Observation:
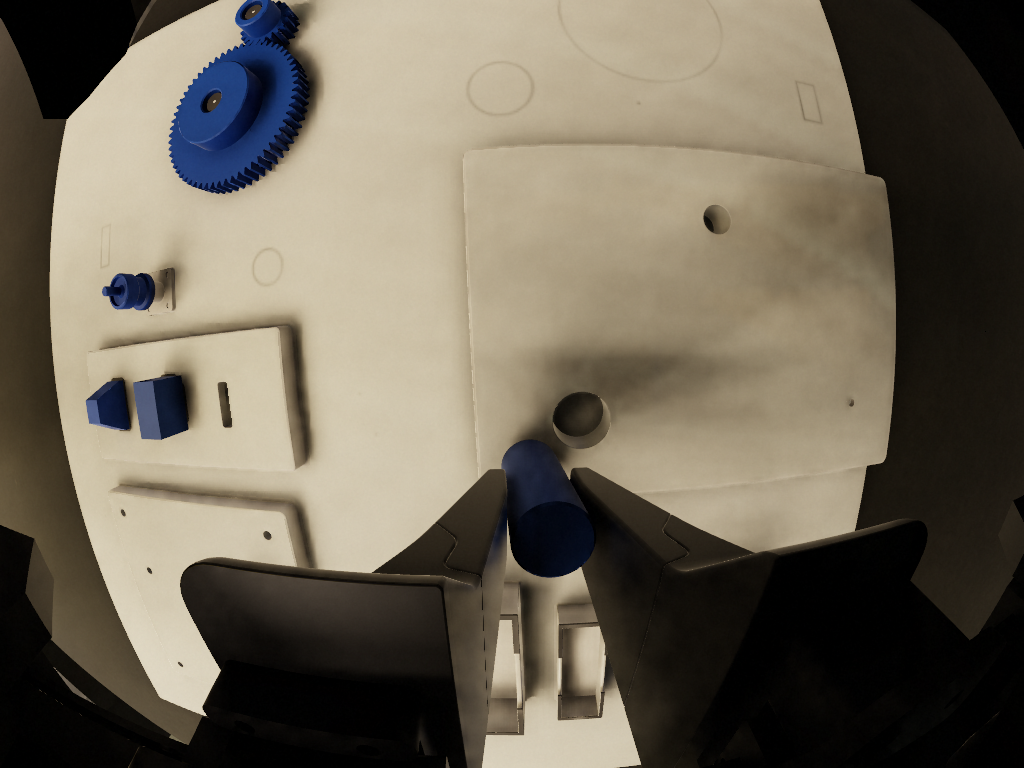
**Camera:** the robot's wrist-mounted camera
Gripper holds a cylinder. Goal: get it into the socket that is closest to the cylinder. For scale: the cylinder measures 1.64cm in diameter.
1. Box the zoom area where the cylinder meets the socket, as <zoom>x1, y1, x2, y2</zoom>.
<zoom>420, 390, 660, 630</zoom>
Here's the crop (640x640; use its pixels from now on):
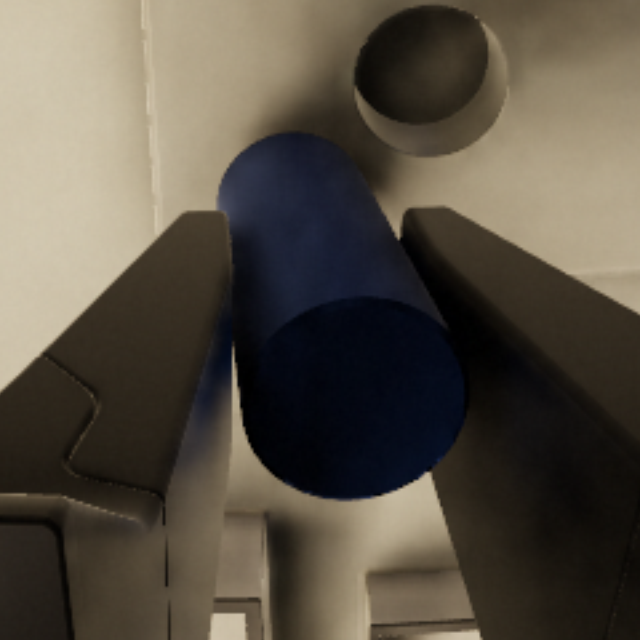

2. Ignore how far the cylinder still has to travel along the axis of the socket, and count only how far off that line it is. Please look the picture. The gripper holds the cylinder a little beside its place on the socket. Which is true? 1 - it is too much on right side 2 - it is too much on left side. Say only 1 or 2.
2

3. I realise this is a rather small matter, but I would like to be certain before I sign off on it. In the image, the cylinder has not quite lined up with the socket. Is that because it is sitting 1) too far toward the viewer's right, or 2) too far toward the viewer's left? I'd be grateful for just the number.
2

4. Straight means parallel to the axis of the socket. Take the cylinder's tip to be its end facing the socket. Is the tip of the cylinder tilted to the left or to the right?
The tip is tilted to the left.

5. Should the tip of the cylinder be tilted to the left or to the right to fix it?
The tip should be tilted to the right.

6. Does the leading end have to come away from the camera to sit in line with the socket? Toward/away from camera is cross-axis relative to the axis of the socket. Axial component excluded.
no

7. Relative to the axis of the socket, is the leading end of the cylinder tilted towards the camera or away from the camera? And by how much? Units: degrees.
0 degrees
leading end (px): [291, 203]
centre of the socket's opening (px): [431, 81]
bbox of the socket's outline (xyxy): [354, 5, 507, 155]
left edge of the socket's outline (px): [355, 96]
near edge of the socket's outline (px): [417, 6]
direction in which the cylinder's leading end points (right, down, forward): [-0.06, -0.12, 0.99]

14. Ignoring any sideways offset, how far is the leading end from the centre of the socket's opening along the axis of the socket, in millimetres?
Unclear when looking along the axis: roughly 0 to 11 mm. A side view would help.
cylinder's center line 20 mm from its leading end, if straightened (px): [290, 271]
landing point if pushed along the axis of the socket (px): [291, 196]
